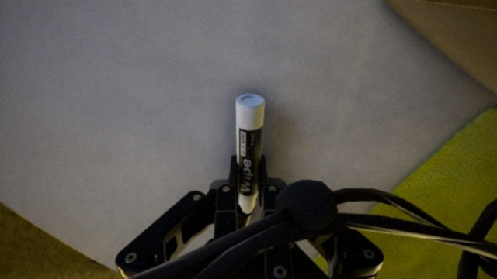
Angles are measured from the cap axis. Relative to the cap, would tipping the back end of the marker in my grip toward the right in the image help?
Yes

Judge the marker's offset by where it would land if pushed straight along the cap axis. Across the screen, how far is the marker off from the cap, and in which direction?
2.5 mm to the right

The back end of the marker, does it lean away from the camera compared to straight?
No
